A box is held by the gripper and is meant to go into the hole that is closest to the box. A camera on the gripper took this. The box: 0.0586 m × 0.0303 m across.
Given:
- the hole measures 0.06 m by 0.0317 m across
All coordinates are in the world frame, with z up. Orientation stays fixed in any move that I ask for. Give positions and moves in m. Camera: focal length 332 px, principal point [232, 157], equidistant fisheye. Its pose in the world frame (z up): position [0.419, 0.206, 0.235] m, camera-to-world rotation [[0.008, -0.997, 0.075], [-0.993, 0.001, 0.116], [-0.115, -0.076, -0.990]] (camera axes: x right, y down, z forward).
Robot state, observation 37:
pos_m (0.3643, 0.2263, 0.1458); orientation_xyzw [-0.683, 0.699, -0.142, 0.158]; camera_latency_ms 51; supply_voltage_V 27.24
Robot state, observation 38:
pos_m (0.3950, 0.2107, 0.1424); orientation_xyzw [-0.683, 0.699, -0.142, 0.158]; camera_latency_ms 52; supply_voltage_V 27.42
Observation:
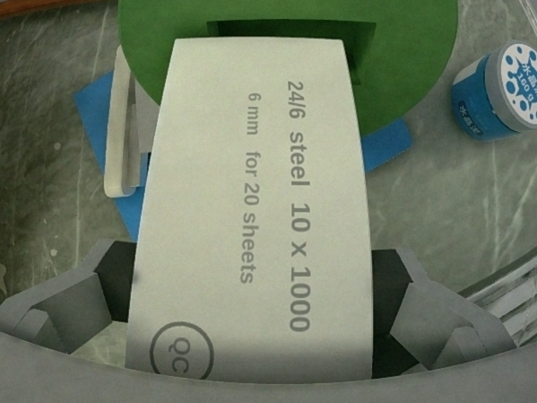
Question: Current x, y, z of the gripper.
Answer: (0.3950, 0.2107, 0.1424)
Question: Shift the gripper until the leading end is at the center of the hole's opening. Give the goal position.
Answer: (0.3988, 0.1983, 0.1446)
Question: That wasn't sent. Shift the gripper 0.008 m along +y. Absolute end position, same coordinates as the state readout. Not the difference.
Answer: (0.3950, 0.2187, 0.1424)
